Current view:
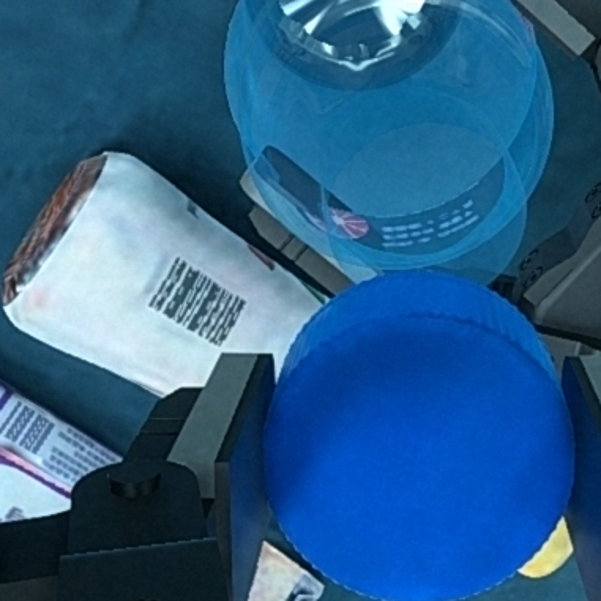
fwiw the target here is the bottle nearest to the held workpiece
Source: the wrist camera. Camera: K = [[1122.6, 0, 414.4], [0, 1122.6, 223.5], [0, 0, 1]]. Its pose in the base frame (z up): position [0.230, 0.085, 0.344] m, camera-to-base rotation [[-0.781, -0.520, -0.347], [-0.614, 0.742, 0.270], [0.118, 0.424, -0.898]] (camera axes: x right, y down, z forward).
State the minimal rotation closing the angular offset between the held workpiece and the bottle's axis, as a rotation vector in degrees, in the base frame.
[-6, -13, 0]
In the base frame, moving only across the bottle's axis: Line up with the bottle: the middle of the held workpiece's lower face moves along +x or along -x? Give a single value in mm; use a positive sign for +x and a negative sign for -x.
4.1
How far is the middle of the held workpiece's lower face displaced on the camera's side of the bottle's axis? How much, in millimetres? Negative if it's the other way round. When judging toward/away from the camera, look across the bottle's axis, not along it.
-12.2
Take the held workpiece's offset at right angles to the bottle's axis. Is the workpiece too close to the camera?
No.
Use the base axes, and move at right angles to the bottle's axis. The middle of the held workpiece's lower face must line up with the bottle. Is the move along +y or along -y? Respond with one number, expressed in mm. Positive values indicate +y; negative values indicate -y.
-14.2
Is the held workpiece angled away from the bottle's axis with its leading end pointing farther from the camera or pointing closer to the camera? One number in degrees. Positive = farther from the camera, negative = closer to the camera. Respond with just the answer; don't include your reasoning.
13.6
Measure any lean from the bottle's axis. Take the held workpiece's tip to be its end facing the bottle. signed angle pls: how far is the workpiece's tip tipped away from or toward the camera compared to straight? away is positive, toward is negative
+13.6°
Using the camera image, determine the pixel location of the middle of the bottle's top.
x=427, y=219
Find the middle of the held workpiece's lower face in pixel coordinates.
x=418, y=406
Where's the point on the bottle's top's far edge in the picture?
x=448, y=305
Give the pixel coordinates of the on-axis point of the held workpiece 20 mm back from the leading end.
x=418, y=466
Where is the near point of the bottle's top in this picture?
x=404, y=126
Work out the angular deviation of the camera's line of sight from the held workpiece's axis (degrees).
22.0°
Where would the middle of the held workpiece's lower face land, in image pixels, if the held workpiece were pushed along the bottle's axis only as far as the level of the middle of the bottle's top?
x=394, y=293
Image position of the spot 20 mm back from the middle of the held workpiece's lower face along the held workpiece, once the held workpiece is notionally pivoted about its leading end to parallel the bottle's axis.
x=436, y=495
